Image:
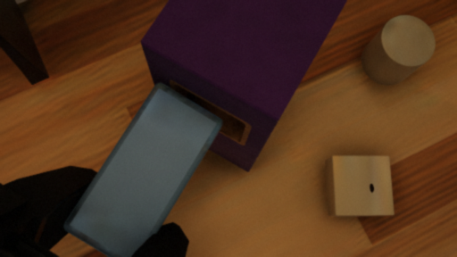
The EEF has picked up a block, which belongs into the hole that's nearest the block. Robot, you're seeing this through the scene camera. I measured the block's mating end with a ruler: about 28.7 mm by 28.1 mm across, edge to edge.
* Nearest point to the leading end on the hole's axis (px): (208, 117)

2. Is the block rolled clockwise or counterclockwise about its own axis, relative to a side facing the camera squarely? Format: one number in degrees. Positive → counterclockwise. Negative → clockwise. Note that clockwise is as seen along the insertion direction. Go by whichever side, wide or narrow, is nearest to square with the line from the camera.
5
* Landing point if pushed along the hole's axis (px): (192, 105)
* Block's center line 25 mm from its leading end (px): (155, 162)
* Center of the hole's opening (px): (209, 115)
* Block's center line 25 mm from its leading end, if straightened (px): (156, 162)
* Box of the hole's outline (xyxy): [174, 83, 246, 142]

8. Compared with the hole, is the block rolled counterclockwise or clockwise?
Clockwise

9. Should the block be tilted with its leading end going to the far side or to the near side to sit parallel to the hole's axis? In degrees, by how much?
3° to the far side
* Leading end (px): (190, 107)
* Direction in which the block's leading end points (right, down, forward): [0.51, -0.84, 0.18]
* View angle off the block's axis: 80°
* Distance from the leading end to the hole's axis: 7.7 mm
